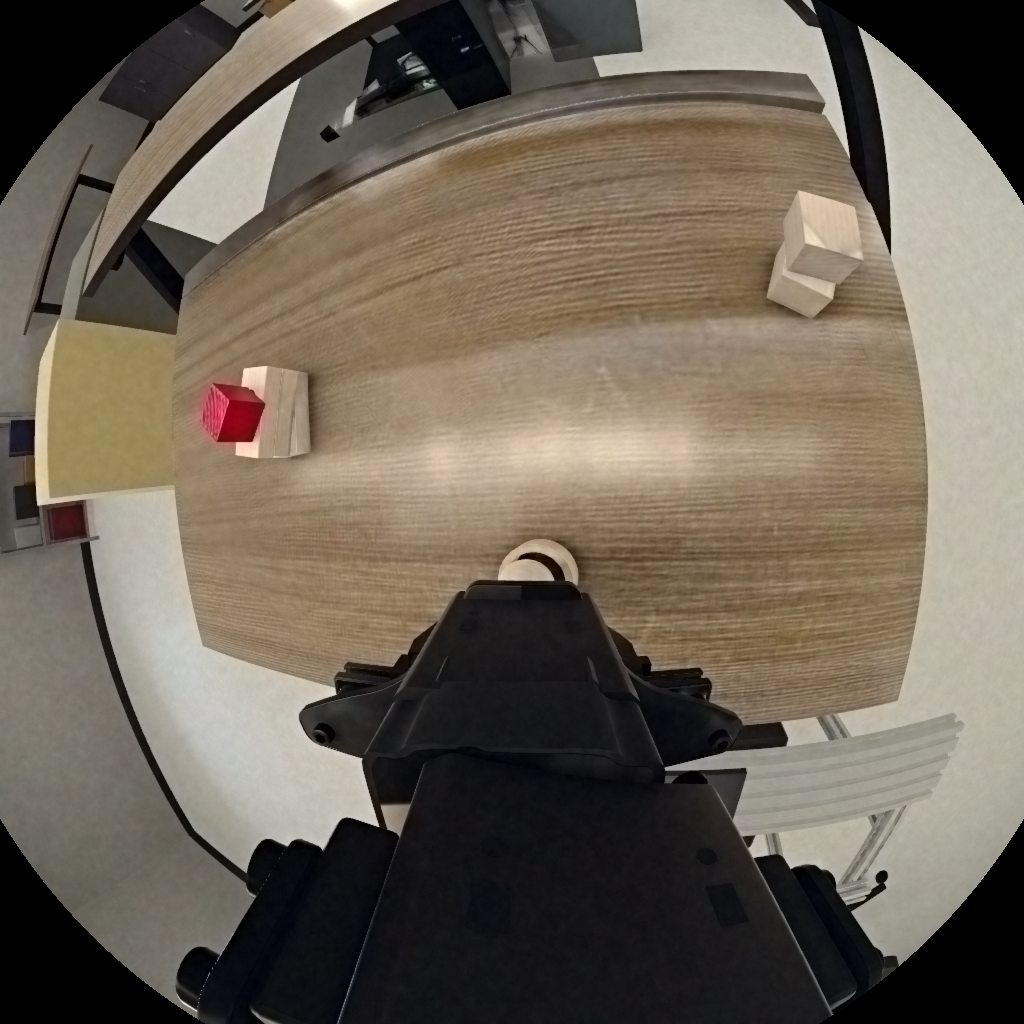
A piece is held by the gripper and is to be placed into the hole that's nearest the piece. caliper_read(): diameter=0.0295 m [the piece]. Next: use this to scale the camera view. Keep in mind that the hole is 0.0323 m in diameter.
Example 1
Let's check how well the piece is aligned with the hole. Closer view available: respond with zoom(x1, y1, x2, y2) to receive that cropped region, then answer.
zoom(450, 510, 580, 640)
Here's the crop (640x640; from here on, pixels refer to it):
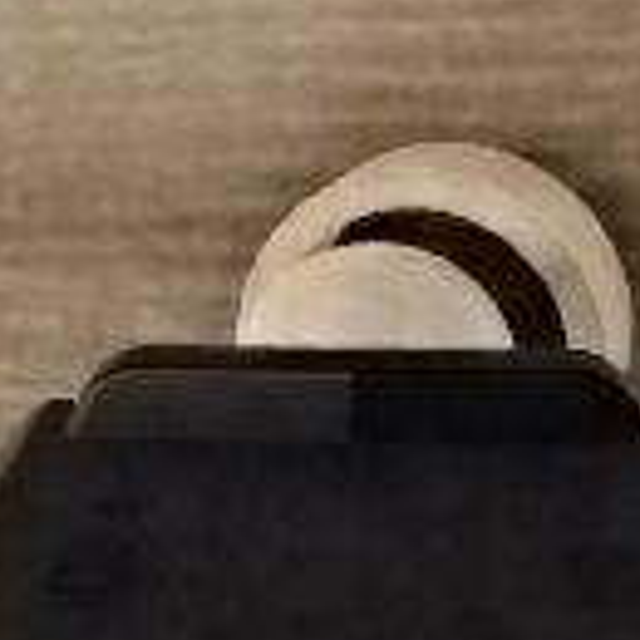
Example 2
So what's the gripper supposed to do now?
Tilt the piece's tail end 15.6 degrees left, pivoting on its leading end. Move the piece 2.7 mm right. Then push it straight in.
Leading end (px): [375, 380]
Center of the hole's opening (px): [418, 357]
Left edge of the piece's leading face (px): [232, 378]
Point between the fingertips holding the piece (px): [368, 628]
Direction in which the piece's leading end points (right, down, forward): [0.04, -0.10, 0.99]
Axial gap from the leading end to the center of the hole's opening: 7.2 mm
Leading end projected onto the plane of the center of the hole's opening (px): [393, 361]
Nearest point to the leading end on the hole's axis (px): [400, 377]
